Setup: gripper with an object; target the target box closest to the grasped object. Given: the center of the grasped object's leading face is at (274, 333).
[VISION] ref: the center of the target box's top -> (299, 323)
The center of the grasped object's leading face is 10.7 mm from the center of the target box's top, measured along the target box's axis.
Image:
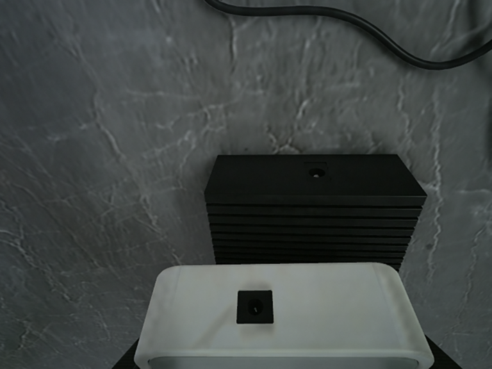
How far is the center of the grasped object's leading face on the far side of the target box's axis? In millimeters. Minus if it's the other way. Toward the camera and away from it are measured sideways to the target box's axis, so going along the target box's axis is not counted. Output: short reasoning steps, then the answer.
Leading end at (274, 333), target box at (299, 323)
Gap along the axis ≈ 10.7 mm
Pushed straight on, it lands at (274, 308)
Its miss has a component of 14.6 px towards the camera
Scale that way ≈ 1.32 px/mm
Offset = 14.6 / 1.32 = 11.1 mm
=> -11.1
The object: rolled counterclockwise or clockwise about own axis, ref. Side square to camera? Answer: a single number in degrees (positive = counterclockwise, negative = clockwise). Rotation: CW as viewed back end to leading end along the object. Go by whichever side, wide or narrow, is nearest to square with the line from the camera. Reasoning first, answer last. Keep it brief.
Across its leading end, its midline runs from (187, 333) to (364, 333)
Square to the camera, that would run from (187, 334) to (364, 332)
So it's rolled about 1° clockwise
=> -1
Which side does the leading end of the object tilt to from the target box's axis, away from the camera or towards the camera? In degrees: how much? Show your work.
If it were straight, the object would be seen about 62° from end-on
It's seen about 70° from end-on
Its back end leans 70 - 62 = 8° away from the camera, so its leading end points towards the camera
=> 8° towards
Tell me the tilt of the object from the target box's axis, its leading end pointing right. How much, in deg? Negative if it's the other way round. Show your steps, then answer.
Leading end at (274, 333)
10 mm back along its center line: (275, 362)
If it were straight, that would be at (274, 361)
The difference has a component of 1.5 px right
At about 2.76 px/mm, that's 1.5 / 2.76 = 0.5 mm
Its back end leans asin(0.5 / 10) = 3° that way, so its leading end points left
=> -3
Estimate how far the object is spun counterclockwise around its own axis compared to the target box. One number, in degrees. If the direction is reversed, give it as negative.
0
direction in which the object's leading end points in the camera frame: [0.02, -0.67, 0.74]
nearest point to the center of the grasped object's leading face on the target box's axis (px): (301, 349)
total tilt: 9°
